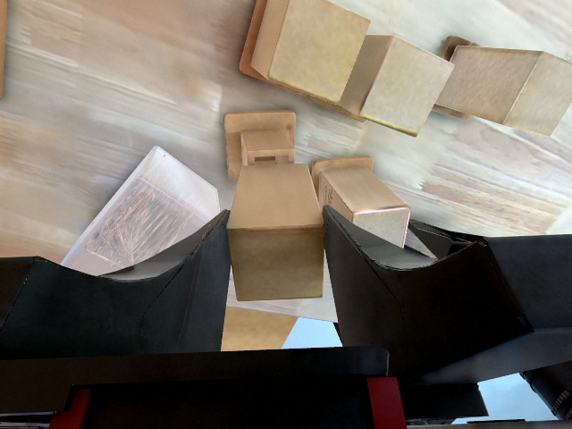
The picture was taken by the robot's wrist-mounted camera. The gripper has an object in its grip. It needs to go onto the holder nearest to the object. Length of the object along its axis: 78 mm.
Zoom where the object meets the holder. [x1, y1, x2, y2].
[190, 90, 380, 280]
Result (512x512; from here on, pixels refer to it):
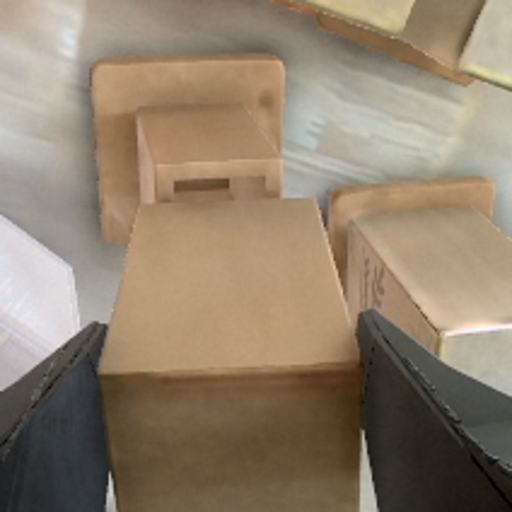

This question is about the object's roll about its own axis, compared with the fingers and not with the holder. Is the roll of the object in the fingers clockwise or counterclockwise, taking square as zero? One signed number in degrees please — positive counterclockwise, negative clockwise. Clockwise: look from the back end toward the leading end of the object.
0

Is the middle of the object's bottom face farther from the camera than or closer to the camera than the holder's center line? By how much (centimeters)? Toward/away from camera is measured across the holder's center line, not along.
Farther, 1.32 cm

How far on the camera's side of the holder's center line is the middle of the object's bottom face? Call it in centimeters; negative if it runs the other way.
-1.32

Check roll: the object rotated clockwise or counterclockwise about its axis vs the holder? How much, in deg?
Counterclockwise, 3°

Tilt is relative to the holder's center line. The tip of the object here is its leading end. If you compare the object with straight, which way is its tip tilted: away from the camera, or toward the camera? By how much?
Away from the camera, 5 degrees

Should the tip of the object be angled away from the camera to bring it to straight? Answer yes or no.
no

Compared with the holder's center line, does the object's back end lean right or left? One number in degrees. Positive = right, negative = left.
-8
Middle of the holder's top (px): [219, 221]
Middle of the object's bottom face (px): [232, 281]
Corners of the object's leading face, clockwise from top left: [137, 203], [316, 195], [317, 352], [154, 360]
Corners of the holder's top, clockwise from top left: [152, 163], [284, 156], [280, 273], [158, 282]
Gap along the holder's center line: 0.70 cm
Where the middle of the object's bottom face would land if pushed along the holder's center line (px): [227, 269]
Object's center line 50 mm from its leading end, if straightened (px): [276, 391]
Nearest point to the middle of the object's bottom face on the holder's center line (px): [224, 232]
